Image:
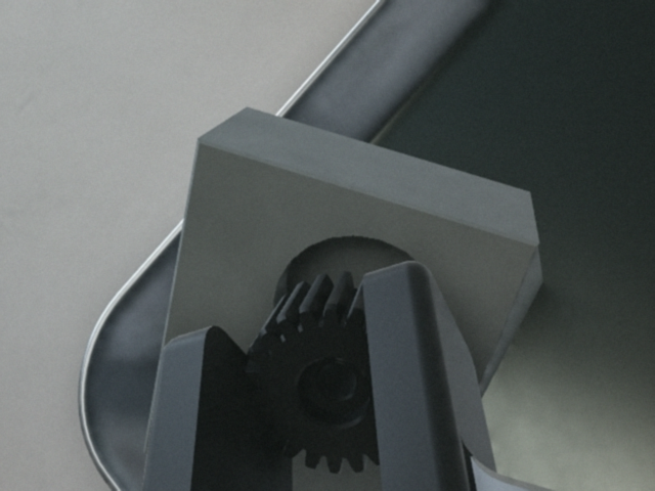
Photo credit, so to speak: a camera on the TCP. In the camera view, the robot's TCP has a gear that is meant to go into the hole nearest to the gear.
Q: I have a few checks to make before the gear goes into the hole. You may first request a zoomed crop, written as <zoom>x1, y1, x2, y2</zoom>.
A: <zoom>210, 141, 560, 491</zoom>
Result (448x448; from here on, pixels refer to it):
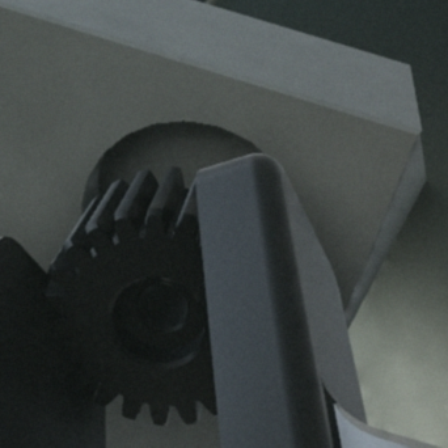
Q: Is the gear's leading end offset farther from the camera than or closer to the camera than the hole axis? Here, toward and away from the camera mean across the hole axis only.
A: farther
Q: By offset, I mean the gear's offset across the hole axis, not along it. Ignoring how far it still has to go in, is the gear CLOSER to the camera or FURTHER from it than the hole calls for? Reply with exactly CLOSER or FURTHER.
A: FURTHER
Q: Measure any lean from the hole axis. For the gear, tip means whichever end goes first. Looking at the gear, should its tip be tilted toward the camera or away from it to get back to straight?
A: toward
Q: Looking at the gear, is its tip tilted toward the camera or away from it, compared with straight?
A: away
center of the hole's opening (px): (188, 224)
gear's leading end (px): (176, 266)
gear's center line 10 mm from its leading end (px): (160, 314)
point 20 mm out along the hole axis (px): (150, 331)
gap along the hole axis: 6 mm
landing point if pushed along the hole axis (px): (186, 238)
